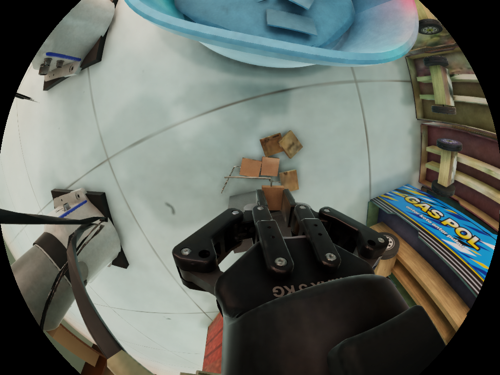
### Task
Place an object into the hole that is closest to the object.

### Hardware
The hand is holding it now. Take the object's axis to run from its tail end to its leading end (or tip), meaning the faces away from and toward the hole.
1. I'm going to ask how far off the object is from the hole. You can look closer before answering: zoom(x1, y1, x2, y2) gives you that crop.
zoom(230, 170, 330, 270)
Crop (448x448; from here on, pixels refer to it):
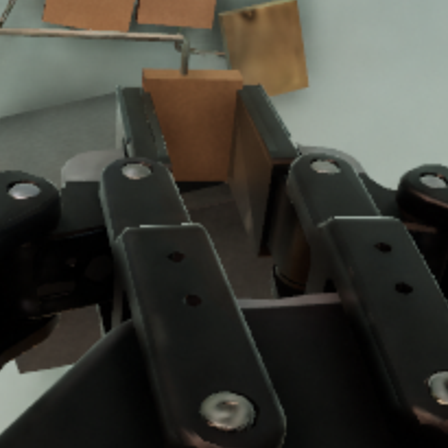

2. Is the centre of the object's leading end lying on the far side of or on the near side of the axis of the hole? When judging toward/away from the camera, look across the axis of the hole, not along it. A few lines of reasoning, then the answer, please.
Leading end at (183, 174), hole at (175, 185)
Gap along the axis ≈ 4.8 mm
Pushed straight in, it lands at (187, 192)
Its miss has a component of 9.5 px to the near side
Scale that way ≈ 2.11 px/mm
Offset = 9.5 / 2.11 = 4.5 mm
Final answer: near side

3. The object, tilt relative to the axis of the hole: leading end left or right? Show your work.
Leading end at (183, 174)
30 mm back along its center line: (195, 50)
If it were straight, that would be at (160, 51)
The difference has a component of 34.3 px right
At about 4.74 px/mm, that's 34.3 / 4.74 = 7.2 mm
Its tail end leans asin(7.2 / 30) = 14° that way, so its leading end points left
Final answer: left

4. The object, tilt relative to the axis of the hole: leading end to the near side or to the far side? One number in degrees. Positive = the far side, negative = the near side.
2

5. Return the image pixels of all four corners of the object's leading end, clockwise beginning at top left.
(136, 168), (226, 168), (231, 180), (138, 181)

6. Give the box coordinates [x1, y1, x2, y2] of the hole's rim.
[122, 165, 229, 206]

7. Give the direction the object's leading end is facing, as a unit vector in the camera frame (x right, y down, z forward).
[-0.03, 0.92, 0.39]

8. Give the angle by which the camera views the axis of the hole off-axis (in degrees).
61 degrees

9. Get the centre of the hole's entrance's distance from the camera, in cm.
18.3 cm
